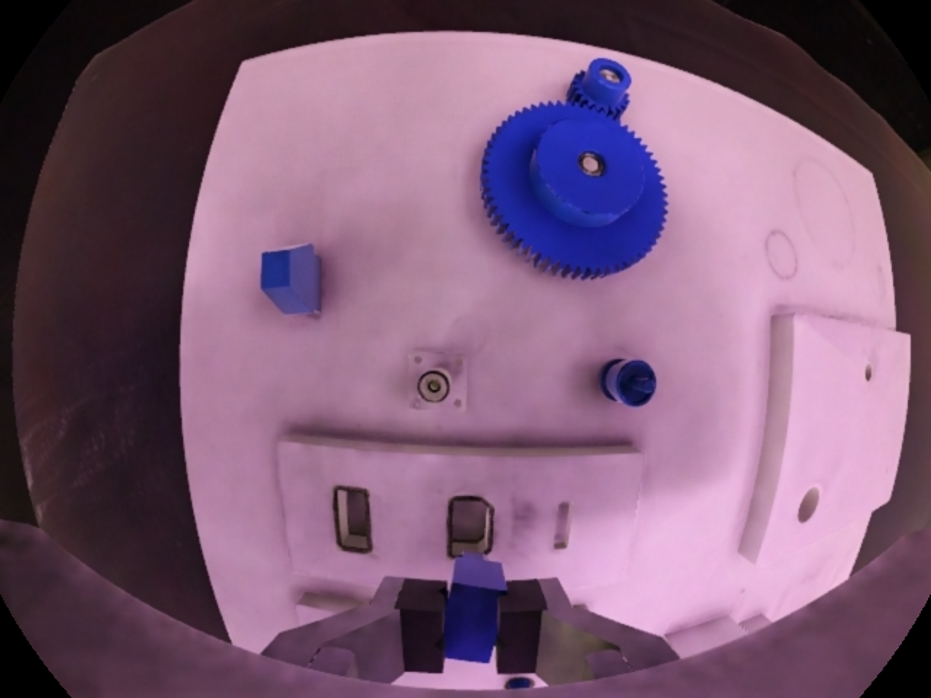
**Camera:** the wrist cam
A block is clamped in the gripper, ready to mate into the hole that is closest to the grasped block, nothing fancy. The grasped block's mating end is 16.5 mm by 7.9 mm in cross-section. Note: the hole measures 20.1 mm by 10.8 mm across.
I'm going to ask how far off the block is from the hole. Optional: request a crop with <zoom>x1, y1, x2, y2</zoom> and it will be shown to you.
<zoom>320, 418, 600, 698</zoom>
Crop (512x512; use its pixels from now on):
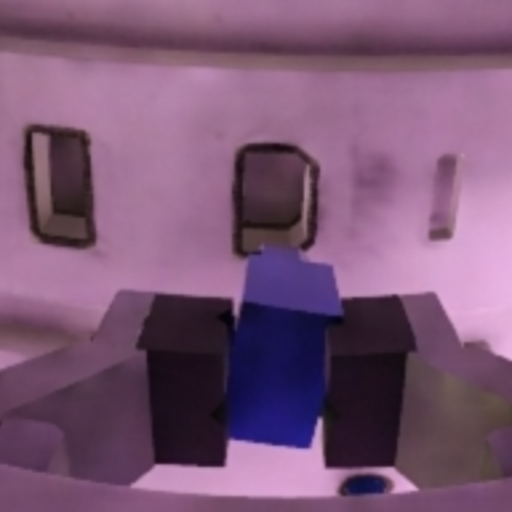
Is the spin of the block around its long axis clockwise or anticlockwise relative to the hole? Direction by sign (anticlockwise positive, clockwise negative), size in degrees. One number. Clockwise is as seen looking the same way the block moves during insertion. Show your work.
Across its leading end, its midline runs from [252, 287] to [303, 294]
Matched to the hole, that would run from [251, 290] to [303, 292]
So it's rolled about 7° clockwise
Answer: -7
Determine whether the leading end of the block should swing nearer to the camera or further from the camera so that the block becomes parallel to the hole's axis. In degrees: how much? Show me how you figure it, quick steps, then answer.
Leading end at [277, 291]
20 mm back along its center line: [276, 355]
If it were straight, that would be at [281, 375]
The difference has a component of 19.1 px nearer to the camera
At about 5.31 px/mm, that's 19.1 / 5.31 = 3.6 mm
Its back end leans asin(3.6 / 20) = 10° that way, so its leading end points further from the camera
Answer: Nearer, 10°
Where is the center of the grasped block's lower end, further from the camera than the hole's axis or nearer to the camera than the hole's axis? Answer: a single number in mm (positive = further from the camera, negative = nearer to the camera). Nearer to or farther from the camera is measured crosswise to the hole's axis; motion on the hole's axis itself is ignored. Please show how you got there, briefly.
Leading end at [277, 291], hole at [275, 205]
Gap along the axis ≈ 13.2 mm
Pushed straight in, it lands at [276, 248]
Its miss has a component of 42.4 px further from the camera
Scale that way ≈ 4.87 px/mm
Offset = 42.4 / 4.87 = 8.7 mm
Answer: 8.7
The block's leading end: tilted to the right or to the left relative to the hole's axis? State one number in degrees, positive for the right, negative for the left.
1
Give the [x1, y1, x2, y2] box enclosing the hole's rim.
[241, 152, 310, 254]
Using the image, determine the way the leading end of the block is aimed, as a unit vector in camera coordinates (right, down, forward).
[0.02, 0.18, 0.98]
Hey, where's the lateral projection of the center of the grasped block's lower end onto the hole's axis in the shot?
[277, 246]
